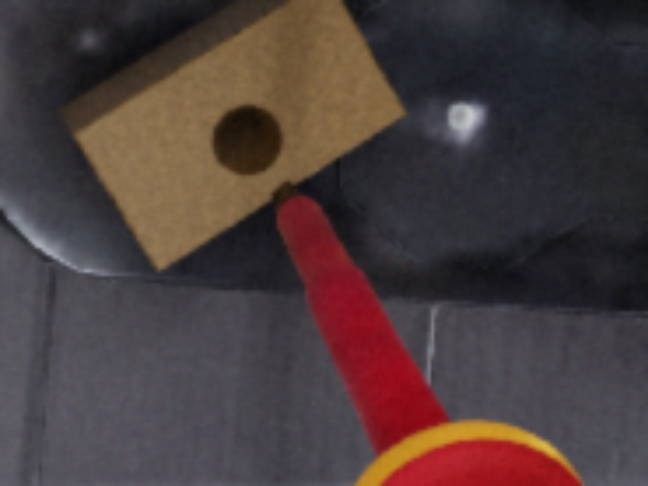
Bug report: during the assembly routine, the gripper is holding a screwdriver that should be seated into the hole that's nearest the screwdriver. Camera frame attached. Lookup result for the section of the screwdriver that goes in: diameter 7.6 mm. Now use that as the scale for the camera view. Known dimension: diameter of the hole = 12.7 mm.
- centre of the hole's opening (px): (247, 140)
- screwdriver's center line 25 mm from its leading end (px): (308, 238)
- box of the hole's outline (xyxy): [212, 105, 282, 175]
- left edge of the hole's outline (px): (212, 141)
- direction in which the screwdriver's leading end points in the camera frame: [-0.12, -0.19, 0.97]
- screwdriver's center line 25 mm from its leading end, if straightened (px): (320, 215)
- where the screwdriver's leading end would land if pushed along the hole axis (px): (274, 180)
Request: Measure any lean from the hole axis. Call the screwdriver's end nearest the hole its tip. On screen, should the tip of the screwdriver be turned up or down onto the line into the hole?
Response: down
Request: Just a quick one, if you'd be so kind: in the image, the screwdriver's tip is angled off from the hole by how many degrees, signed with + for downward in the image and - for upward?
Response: -8°
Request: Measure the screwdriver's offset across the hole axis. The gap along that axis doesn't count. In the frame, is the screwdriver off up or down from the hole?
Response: down
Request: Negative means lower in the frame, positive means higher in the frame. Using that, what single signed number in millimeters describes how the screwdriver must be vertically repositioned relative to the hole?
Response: +7.3 mm
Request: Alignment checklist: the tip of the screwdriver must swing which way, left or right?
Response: left
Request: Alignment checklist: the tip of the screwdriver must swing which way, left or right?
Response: left
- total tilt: 9°
